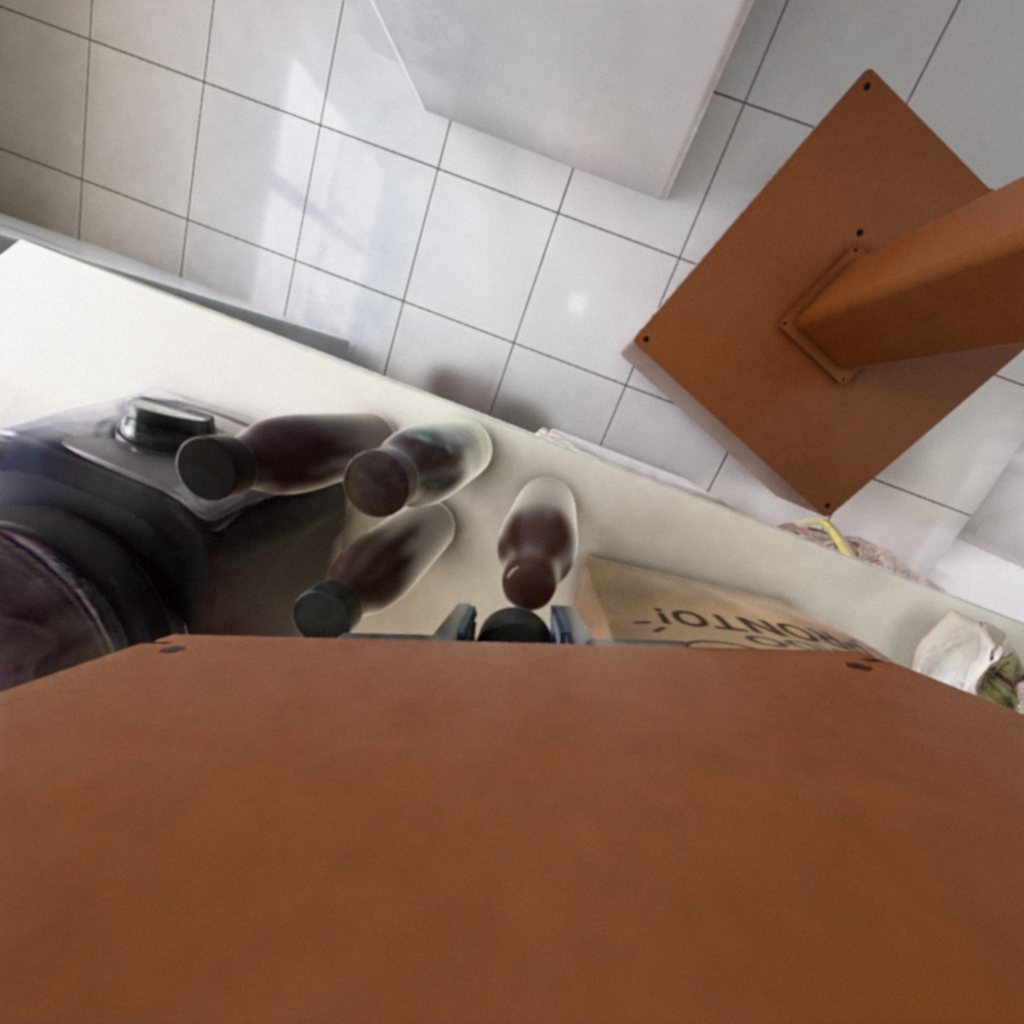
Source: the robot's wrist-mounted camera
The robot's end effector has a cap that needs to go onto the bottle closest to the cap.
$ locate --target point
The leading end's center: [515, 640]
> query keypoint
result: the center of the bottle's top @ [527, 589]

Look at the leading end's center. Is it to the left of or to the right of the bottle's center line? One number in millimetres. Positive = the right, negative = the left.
-0.8
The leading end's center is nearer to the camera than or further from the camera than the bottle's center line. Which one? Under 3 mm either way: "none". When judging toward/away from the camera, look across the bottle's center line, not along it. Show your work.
Leading end at [515, 640], bottle at [527, 589]
Gap along the axis ≈ 21.2 mm
Pushed straight on, it lands at [520, 616]
Its miss has a component of 28.1 px further from the camera
Scale that way ≈ 1.92 px/mm
Offset = 28.1 / 1.92 = 14.6 mm
Answer: further
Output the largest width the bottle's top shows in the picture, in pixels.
45 px
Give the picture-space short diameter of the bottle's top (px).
41 px
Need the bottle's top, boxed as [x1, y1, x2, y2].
[505, 567, 550, 609]
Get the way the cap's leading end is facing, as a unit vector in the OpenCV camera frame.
[0.11, -0.23, 0.97]
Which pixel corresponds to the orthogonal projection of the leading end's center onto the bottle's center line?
[523, 610]
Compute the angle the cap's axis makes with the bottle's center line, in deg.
1°
